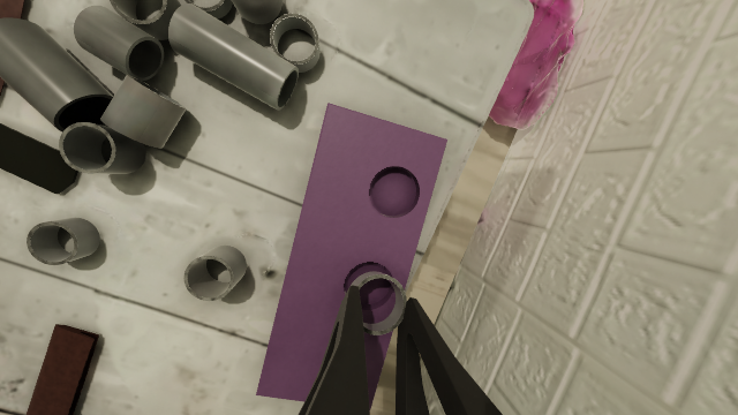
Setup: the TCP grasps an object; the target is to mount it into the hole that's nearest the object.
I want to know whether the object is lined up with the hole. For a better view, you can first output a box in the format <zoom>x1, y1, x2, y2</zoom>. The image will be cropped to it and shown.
<zoom>310, 230, 430, 350</zoom>
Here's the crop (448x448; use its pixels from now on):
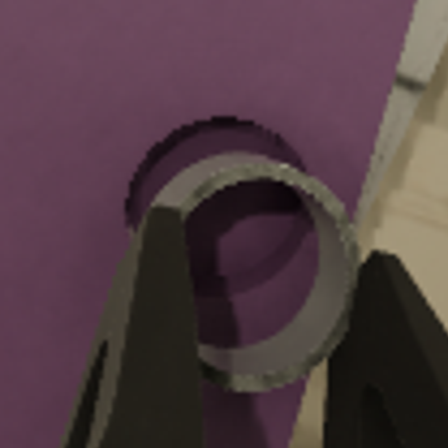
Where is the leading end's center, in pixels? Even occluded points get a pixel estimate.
[235, 256]
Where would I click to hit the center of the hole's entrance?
[219, 208]
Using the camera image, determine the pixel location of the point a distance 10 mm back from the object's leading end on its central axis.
[256, 273]
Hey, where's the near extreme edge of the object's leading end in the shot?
[202, 159]
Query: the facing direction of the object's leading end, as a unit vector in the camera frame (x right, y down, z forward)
[-0.24, 0.10, 0.96]
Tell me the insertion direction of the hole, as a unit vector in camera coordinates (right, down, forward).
[-0.13, -0.12, 0.98]
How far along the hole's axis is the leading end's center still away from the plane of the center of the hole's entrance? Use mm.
16.1 mm
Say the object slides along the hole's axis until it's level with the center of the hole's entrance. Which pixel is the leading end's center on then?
[220, 208]
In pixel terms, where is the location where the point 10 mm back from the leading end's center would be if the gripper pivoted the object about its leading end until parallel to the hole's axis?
[247, 292]
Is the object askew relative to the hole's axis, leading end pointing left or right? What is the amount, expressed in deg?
left, 10.4 deg
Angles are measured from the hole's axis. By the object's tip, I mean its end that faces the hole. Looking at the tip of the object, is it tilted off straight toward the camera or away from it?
Away
